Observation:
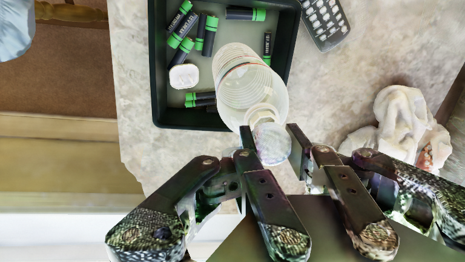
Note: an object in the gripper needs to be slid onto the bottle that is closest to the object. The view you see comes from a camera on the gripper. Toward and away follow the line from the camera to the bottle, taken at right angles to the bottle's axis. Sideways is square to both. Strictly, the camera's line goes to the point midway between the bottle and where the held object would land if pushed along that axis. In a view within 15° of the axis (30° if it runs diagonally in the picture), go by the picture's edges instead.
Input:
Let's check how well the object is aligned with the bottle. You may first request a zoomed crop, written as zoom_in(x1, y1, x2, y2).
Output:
zoom_in(200, 90, 300, 190)
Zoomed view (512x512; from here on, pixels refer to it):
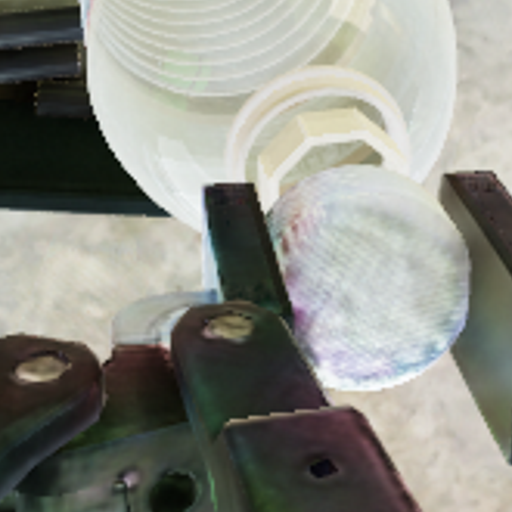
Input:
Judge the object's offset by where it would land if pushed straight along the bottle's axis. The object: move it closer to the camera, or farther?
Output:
Farther
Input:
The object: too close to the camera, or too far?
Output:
Too close
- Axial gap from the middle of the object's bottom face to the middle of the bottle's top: 20.0 mm
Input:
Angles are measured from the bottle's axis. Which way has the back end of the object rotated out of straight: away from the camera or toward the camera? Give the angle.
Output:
Toward the camera, 9°
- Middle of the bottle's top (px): (338, 197)
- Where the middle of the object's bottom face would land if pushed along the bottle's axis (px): (317, 192)
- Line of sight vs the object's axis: 25°
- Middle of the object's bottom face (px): (351, 264)
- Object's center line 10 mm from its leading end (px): (367, 295)
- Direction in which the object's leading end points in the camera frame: [-0.06, -0.33, 0.94]
